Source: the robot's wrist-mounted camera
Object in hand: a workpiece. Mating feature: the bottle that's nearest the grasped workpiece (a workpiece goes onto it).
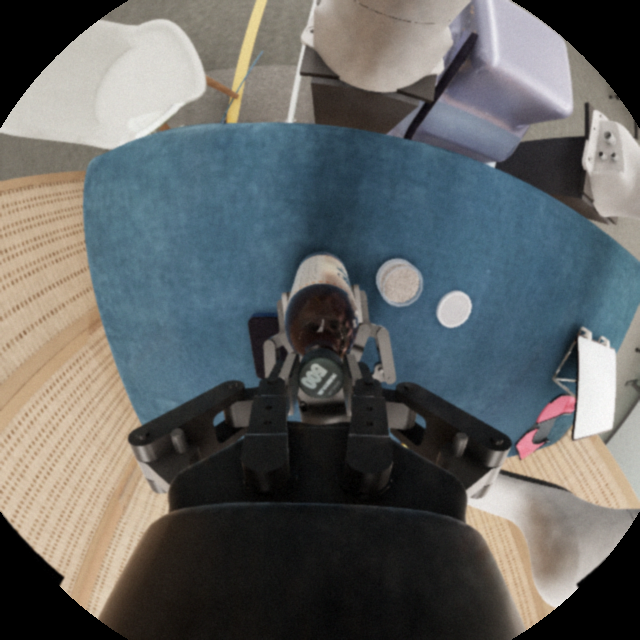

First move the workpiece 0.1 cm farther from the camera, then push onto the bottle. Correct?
No. Swing the workpiece's back end 14° farther from the camera, pivoting on its leading end. Then make that move, and push it straight on.
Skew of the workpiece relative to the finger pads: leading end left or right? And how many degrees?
0°
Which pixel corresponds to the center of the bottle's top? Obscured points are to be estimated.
(321, 359)
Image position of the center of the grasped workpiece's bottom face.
(321, 368)
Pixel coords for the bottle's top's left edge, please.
(303, 359)
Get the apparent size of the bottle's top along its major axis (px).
36 px
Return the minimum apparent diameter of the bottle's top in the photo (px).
29 px
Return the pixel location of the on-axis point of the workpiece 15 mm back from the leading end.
(320, 378)
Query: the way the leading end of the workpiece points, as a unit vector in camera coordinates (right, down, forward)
[0.02, -0.23, 0.97]
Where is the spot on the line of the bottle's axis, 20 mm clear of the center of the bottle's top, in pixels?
(321, 378)
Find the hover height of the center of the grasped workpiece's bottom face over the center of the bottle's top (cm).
1.1 cm
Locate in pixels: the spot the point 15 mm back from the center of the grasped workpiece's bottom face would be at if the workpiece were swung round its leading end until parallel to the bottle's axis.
(321, 384)
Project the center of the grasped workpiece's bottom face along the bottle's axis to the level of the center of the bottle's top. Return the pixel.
(321, 358)
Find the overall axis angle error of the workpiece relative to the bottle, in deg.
14°
